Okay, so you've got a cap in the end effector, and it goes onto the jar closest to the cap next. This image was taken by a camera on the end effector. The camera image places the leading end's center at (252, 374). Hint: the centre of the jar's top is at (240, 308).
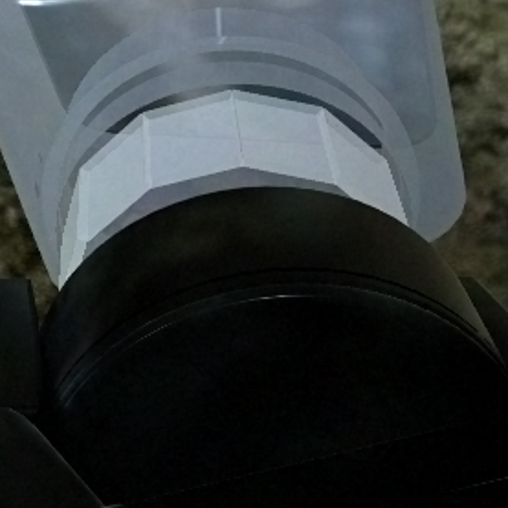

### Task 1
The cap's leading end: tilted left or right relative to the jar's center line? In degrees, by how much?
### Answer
4° left

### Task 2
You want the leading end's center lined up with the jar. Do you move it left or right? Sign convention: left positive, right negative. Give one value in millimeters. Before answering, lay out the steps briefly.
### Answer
Leading end at (252, 374), jar at (240, 308)
Gap along the axis ≈ 12.3 mm
Pushed straight on, it lands at (243, 306)
Its miss has a component of 3.3 px right
Scale that way ≈ 7.87 px/mm
Offset = 3.3 / 7.87 = 0.4 mm
Answer: 0.4

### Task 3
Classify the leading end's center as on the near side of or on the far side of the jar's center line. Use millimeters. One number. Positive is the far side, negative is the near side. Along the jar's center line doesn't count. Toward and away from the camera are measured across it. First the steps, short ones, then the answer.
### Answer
Leading end at (252, 374), jar at (240, 308)
Gap along the axis ≈ 12.3 mm
Pushed straight on, it lands at (243, 306)
Its miss has a component of 1.4 px to the near side
Scale that way ≈ 6.0 px/mm
Offset = 1.4 / 6.0 = 0.2 mm
Answer: -0.2

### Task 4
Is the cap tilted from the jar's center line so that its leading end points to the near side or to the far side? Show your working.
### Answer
If it were straight, the cap would be seen about 44° from end-on
It's seen about 40° from end-on
Its back end leans 44 - 40 = 4° to the near side, so its leading end points to the far side
Answer: far side
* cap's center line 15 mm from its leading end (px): (275, 463)
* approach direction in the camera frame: [0.08, -0.50, 0.86]
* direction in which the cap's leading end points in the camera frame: [0.02, -0.42, 0.91]
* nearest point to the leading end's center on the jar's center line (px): (249, 376)
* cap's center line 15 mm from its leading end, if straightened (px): (265, 471)
